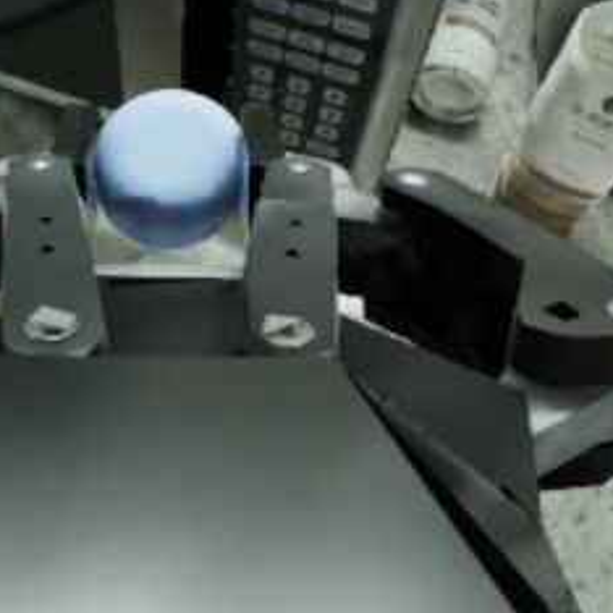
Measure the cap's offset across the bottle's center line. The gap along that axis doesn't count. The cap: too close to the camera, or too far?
Too far

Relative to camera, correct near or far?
Near

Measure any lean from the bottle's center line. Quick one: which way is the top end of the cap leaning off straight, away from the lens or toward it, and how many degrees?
Toward the lens, 6°

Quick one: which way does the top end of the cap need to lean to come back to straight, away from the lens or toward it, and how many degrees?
Away from the lens, 6°
